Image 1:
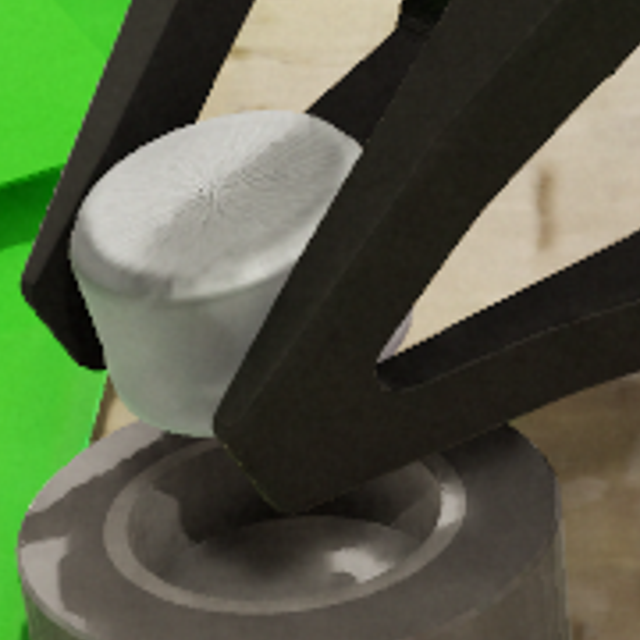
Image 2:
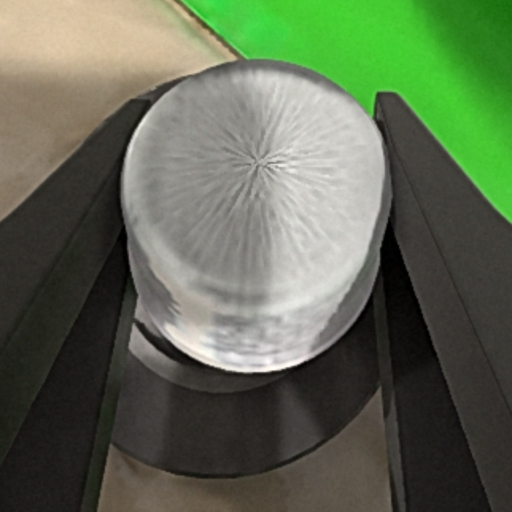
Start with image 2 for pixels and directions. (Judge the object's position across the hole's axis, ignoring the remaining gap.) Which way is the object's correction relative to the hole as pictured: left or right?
Left
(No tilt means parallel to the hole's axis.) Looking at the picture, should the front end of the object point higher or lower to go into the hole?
higher
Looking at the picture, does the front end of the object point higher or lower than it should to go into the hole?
lower
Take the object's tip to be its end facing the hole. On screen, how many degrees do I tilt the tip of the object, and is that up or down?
12°, up
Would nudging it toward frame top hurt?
No
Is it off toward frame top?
No
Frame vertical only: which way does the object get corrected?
Toward the top
